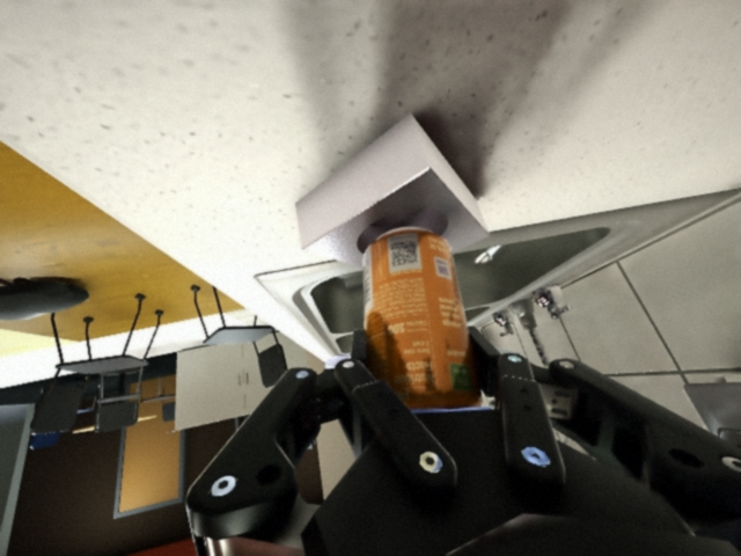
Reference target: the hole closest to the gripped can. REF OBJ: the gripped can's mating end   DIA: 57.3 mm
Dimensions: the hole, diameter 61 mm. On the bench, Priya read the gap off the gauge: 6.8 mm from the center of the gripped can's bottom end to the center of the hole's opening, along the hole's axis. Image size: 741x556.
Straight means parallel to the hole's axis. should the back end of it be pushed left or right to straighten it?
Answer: right

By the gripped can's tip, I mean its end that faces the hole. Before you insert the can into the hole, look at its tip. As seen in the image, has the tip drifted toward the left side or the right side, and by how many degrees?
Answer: The right side, 8 degrees
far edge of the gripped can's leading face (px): (409, 266)
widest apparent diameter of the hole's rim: 95 px
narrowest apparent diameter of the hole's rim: 43 px
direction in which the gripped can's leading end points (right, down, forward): [-0.03, -0.87, 0.48]
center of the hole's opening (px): (402, 236)
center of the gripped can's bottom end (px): (405, 248)
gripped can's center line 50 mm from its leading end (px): (413, 319)

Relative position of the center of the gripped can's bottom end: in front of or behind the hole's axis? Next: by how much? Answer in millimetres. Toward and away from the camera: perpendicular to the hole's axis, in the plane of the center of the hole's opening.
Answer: behind, 4.5 mm
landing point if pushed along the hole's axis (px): (403, 239)

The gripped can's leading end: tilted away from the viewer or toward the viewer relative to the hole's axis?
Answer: away

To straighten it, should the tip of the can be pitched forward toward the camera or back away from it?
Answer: The tip should be pitched forward toward the camera.
